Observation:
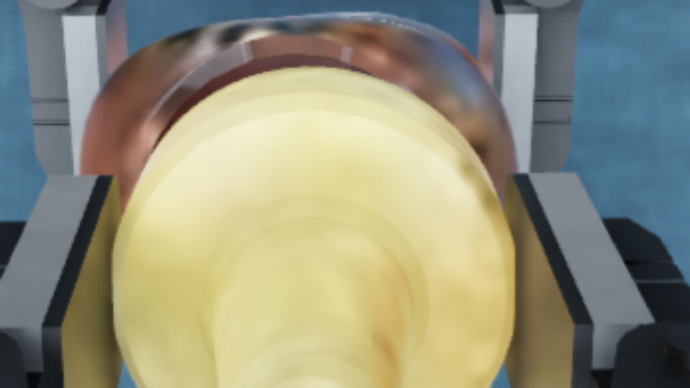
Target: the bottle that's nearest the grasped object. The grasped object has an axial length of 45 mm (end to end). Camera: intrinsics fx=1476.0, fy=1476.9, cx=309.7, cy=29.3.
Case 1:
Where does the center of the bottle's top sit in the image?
(296, 215)
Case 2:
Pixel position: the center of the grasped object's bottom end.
(313, 252)
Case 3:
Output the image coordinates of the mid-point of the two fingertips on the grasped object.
(313, 280)
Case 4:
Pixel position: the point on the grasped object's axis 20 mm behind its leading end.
(313, 314)
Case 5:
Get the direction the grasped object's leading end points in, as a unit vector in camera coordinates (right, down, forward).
[0.00, -0.15, 0.99]
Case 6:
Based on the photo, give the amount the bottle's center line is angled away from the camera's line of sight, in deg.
7
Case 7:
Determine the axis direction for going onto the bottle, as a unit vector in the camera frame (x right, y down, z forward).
[0.00, 0.01, 1.00]
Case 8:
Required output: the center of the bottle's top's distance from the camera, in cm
17.1 cm
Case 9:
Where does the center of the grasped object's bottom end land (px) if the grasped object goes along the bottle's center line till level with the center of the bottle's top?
(313, 242)
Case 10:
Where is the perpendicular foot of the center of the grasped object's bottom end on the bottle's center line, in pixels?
(296, 223)
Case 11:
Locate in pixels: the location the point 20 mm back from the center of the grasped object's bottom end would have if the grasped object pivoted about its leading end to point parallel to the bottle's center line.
(313, 282)
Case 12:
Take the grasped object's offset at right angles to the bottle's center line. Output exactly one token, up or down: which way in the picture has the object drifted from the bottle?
down
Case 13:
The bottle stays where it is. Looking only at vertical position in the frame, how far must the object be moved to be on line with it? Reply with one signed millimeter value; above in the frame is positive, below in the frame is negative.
+3.2 mm
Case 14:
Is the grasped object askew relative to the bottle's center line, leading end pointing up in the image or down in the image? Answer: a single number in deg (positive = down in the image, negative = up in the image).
-9
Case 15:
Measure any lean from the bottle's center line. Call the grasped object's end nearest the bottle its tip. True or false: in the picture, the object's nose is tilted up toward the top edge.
True
